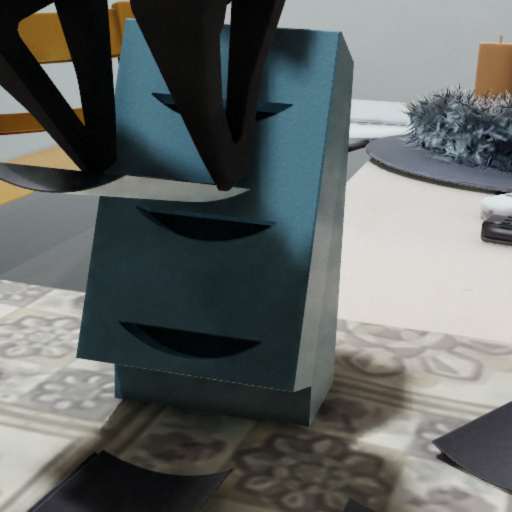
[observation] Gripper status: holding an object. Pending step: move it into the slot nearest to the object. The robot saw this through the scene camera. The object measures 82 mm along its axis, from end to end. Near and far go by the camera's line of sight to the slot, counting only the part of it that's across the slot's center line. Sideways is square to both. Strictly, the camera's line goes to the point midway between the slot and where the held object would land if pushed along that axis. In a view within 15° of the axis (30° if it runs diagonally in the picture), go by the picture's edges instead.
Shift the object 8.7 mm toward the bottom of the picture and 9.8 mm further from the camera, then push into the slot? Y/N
No. That move goes the wrong way. Swing the object's back end 10° toward the top of the picture and 7° nearer to the camera, pivoting on its leading end. Move the object 8.7 mm toward the bottom of the picture and 9.8 mm nearer to the camera. Then slide it straight in.
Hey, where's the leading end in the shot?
(184,191)
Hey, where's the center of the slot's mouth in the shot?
(202,227)
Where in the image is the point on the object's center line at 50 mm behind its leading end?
(108,184)
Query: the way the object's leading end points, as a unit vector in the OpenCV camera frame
[0.39, -0.02, 0.92]
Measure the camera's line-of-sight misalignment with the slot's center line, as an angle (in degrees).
18°
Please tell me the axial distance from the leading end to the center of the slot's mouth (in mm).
5.6 mm
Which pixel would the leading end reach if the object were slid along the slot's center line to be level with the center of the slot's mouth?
(189,194)
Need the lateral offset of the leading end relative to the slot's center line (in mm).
13.1 mm
